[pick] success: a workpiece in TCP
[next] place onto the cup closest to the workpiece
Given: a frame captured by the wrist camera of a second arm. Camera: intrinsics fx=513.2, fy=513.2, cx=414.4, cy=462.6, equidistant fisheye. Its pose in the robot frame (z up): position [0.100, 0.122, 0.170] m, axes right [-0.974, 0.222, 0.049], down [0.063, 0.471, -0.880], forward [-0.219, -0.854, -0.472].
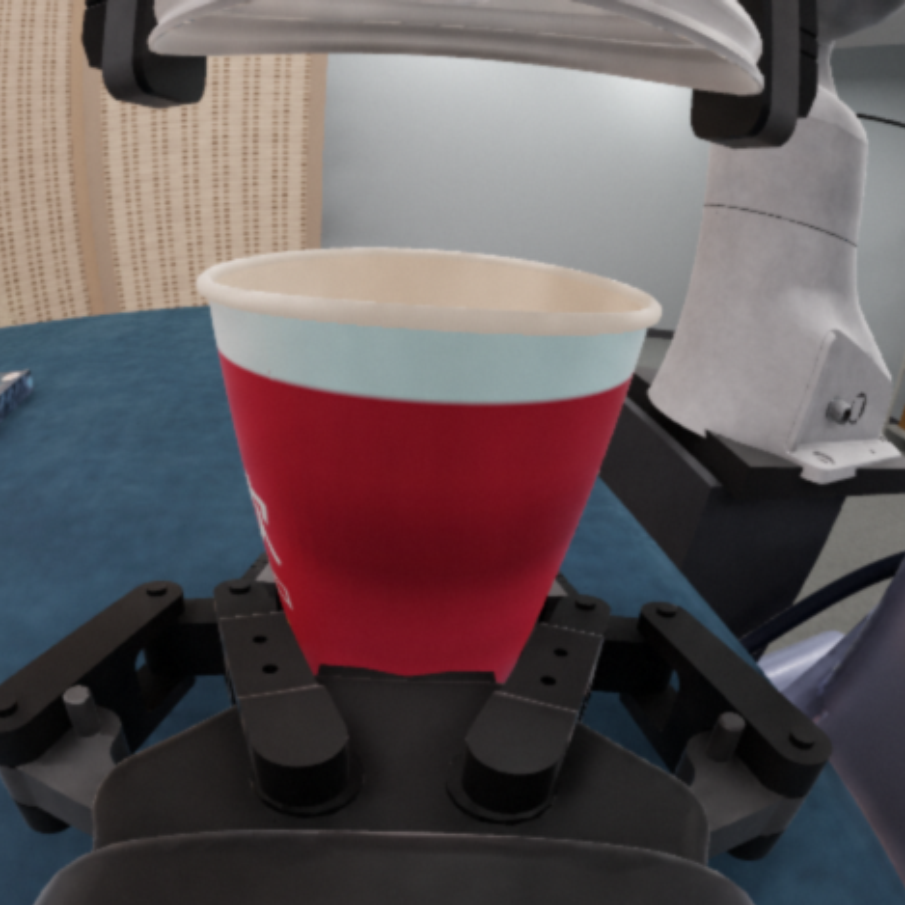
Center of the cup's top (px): [430, 265]
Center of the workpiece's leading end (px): [457, 39]
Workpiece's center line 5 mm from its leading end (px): [459, 8]
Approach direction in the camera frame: [-0.05, 0.88, 0.47]
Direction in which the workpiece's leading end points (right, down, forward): [-0.04, 0.75, 0.66]
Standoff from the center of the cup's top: 36.5 mm
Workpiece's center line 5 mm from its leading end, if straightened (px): [459, 10]
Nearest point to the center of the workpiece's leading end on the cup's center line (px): [442, 64]
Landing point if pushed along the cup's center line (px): [443, 276]
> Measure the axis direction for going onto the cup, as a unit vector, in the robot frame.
[0.00, 0.00, -1.00]
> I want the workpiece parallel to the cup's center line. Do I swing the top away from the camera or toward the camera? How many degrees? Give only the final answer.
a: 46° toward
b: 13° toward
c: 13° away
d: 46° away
c
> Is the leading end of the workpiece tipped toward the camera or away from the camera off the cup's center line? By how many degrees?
Away, 13°
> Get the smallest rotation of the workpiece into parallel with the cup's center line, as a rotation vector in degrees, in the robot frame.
[13, -3, 0]
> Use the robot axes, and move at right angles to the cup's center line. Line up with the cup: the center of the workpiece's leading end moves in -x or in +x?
-x
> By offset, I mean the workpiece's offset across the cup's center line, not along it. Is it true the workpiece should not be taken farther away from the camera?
No
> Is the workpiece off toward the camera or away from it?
toward
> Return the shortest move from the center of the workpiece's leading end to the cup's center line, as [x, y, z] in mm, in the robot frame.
[-1.8, -14.3, 0.0]
